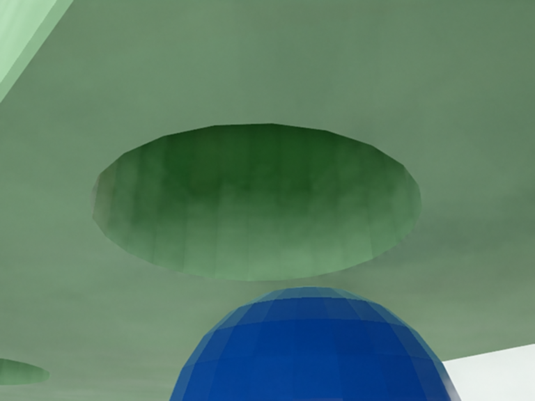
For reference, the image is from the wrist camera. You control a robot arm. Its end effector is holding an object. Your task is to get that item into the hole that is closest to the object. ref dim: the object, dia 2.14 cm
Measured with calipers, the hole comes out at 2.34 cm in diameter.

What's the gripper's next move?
Tilt the object's tail end 5 deg toward the camera, pivoting on its leading end. Shift the object 4 mm left and 6 mm toward the camera. Then guide it straight in.
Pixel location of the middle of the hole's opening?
[256, 223]
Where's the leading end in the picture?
[307, 291]
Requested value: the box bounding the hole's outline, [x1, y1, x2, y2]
[89, 123, 422, 281]
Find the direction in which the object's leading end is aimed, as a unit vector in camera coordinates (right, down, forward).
[-0.01, -0.91, 0.41]
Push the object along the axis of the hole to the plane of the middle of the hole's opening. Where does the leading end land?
[305, 253]
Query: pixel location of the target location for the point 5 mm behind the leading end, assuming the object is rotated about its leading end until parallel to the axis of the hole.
[310, 355]
